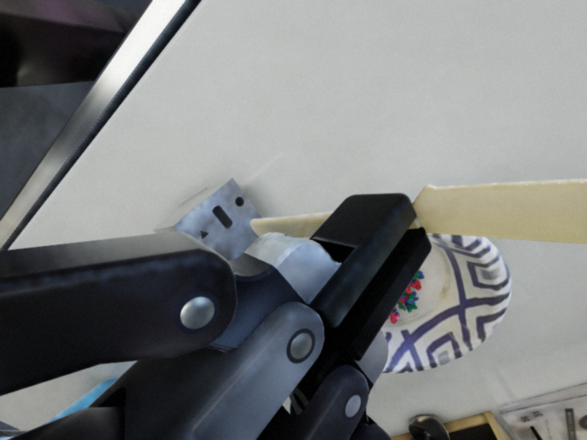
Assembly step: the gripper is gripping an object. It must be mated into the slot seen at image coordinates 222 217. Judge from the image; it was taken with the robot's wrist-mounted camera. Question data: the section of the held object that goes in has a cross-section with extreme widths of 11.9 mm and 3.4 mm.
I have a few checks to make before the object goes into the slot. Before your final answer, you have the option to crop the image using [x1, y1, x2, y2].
[170, 170, 300, 300]
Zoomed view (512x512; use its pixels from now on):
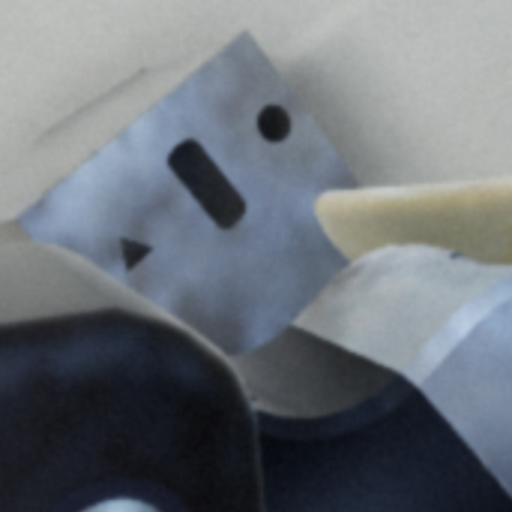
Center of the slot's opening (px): (207, 184)
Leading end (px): (334, 232)
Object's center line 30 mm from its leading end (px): (484, 226)
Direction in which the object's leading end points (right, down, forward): [-0.66, 0.05, 0.75]
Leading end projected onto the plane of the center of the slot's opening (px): (239, 241)

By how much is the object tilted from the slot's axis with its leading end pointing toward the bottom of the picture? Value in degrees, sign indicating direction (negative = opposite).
-1

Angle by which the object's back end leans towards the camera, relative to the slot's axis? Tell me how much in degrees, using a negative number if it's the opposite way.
1

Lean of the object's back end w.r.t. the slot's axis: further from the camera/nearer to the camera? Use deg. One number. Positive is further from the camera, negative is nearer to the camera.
-1

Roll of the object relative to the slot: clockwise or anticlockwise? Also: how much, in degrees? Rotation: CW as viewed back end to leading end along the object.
0°

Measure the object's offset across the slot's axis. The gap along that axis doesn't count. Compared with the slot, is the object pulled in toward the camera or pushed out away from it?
Pushed out

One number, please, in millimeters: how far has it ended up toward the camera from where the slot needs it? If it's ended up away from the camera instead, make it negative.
-3.8 mm

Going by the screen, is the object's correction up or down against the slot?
The correction is up on the screen.

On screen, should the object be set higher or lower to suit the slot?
higher
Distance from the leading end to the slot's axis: 9.8 mm
